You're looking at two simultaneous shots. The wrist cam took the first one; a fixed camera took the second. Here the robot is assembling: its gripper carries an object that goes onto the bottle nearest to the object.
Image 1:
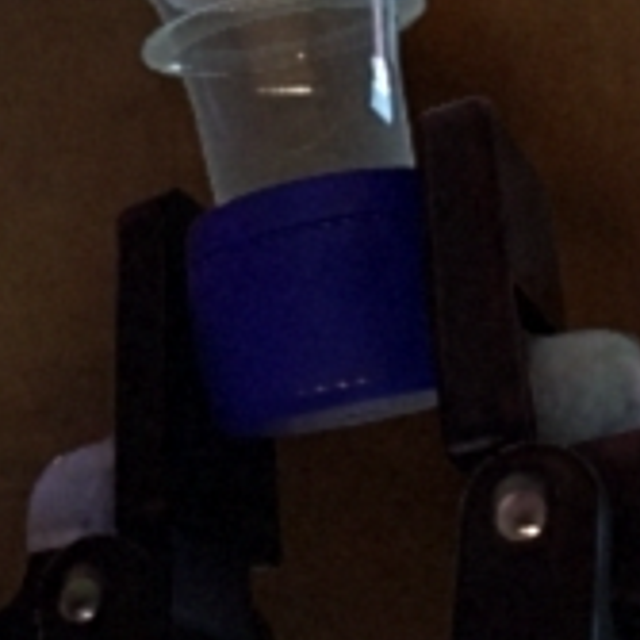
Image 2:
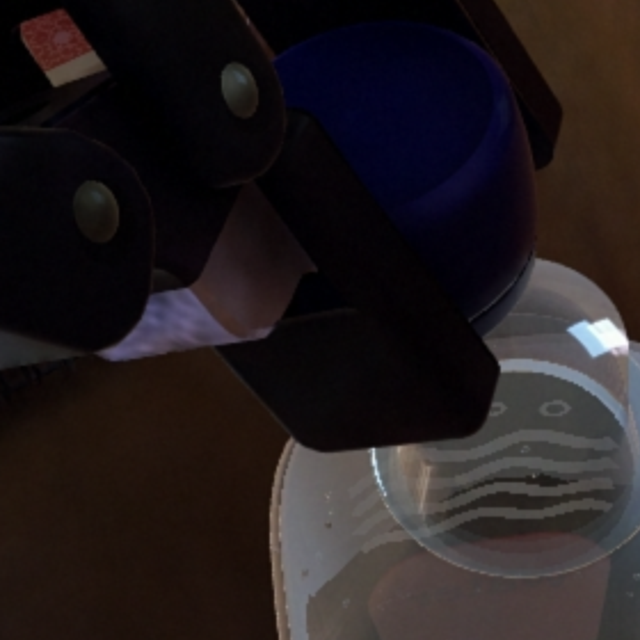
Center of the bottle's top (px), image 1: x=315, y=187
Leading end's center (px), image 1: x=320, y=207
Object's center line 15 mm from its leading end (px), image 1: x=347, y=348
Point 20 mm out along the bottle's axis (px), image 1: x=349, y=360
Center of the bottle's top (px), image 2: x=513, y=347
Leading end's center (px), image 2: x=398, y=264
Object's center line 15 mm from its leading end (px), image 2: x=370, y=165
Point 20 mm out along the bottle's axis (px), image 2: x=508, y=227
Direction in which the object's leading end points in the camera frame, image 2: [0.27, 0.62, 0.74]
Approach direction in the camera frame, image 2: [0.18, 0.57, 0.80]
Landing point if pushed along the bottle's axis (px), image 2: x=401, y=286
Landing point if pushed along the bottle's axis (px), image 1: x=313, y=170

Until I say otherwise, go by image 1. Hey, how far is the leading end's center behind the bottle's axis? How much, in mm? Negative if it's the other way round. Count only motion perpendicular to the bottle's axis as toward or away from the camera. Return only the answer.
-14.0

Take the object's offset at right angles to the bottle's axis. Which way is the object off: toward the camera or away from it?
Toward the camera, 14.0 mm.

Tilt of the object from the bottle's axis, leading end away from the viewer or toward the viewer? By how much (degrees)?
7° away

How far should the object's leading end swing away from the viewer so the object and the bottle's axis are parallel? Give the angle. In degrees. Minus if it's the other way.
-7

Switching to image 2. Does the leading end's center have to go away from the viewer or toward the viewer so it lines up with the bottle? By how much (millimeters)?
8.9 mm toward

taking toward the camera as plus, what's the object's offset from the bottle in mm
-8.9 mm
